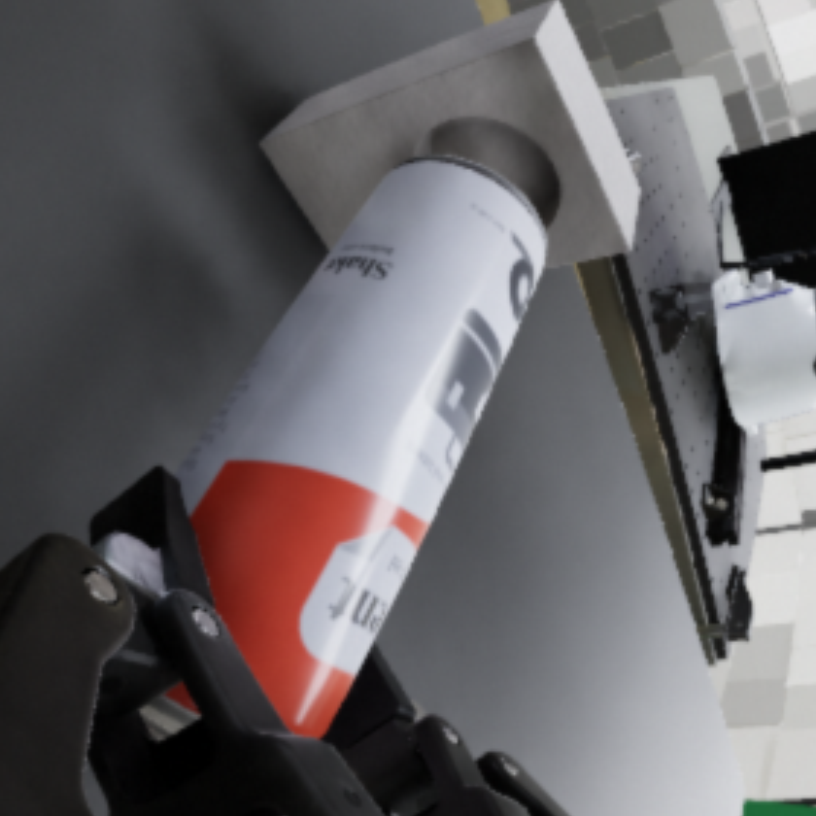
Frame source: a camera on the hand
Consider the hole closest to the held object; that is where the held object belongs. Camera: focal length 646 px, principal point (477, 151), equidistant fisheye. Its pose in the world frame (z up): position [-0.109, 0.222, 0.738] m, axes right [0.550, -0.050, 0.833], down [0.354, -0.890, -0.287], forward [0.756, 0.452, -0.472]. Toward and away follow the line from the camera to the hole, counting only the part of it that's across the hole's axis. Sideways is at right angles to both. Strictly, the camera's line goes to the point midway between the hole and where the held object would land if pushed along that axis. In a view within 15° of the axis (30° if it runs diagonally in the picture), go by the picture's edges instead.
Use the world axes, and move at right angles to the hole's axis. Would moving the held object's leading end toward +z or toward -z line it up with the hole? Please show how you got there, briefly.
Move to the right ≈ 0.6 mm, along [0.63, -0.46, 0.63]
Move away from the viewer ≈ 12.4 mm, along [0.51, -0.37, -0.78]
z: 0.6 × 0.63 + 12.4 × -0.78 = -9.3 mm
=> -z
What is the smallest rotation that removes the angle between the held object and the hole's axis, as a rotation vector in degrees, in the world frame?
[-6, 4, -4]
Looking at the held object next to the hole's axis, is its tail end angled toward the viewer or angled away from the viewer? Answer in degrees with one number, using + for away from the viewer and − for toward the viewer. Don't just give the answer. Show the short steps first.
Leading end at (462, 224)
50 mm back along its center line: (384, 361)
If it were straight, that would be at (397, 351)
The difference has a component of 16.9 px away from the viewer
At about 2.36 px/mm, that's 16.9 / 2.36 = 7.2 mm
Its tail end leans asin(7.2 / 50) = 8° that way, so its leading end points toward the viewer
=> 8
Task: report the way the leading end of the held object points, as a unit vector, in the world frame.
[0.53, 0.84, 0.13]
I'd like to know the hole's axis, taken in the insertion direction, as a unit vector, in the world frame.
[0.59, 0.81, 0.00]
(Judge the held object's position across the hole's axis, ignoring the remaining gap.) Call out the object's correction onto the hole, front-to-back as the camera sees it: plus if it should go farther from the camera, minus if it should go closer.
+12.4 mm
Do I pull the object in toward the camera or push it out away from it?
Push it out away from the camera, 12.4 mm.
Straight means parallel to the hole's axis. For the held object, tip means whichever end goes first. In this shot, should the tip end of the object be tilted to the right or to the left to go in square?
It should be tilted to the left.
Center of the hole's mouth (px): (483, 185)
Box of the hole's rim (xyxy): [411, 116, 560, 246]
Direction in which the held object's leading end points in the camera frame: [0.36, -0.59, 0.72]
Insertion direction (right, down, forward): [0.29, -0.51, 0.81]
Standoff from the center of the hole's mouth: 36.4 mm
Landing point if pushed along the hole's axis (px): (495, 158)
